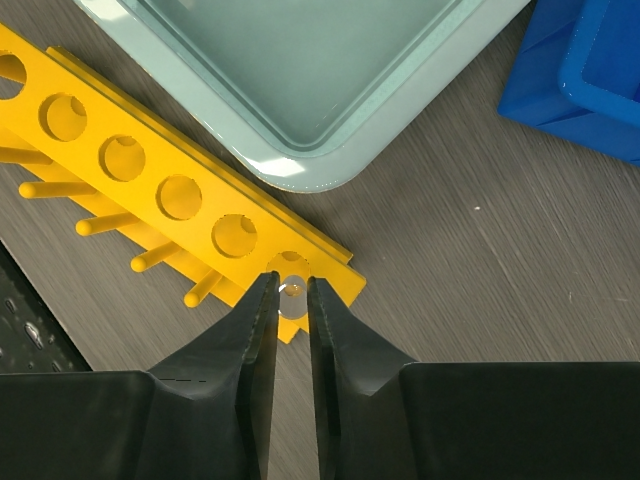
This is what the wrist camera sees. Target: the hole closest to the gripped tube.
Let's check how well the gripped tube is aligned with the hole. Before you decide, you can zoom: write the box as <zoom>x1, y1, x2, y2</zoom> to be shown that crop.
<zoom>230, 230, 340, 340</zoom>
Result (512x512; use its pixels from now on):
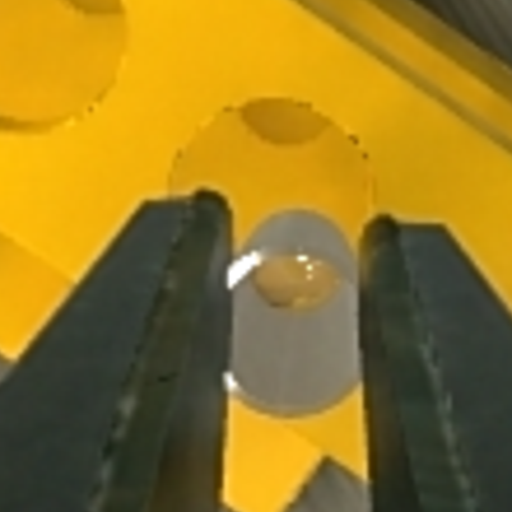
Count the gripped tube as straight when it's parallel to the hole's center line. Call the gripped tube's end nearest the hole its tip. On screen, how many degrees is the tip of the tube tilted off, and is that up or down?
10°, down
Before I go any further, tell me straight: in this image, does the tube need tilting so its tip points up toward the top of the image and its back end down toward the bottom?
Yes
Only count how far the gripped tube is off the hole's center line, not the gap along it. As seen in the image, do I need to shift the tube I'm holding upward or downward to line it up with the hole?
upward
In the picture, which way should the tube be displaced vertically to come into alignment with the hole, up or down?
Up
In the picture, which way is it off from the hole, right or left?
right
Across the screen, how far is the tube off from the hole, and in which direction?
2.7 mm to the right
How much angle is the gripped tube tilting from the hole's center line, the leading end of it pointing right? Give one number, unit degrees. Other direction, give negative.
-1
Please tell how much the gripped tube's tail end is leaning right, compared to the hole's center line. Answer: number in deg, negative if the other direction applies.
1
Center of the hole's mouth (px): (272, 202)
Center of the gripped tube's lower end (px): (297, 261)
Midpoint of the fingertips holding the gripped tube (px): (289, 184)
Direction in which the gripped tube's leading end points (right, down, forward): [-0.05, 0.04, 1.00]
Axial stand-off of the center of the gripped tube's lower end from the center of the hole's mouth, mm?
Unclear when looking along the axis: about 0 to 8 mm. A look from the side would help.
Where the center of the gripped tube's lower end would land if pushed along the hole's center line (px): (298, 254)
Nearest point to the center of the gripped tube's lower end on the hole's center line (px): (271, 209)
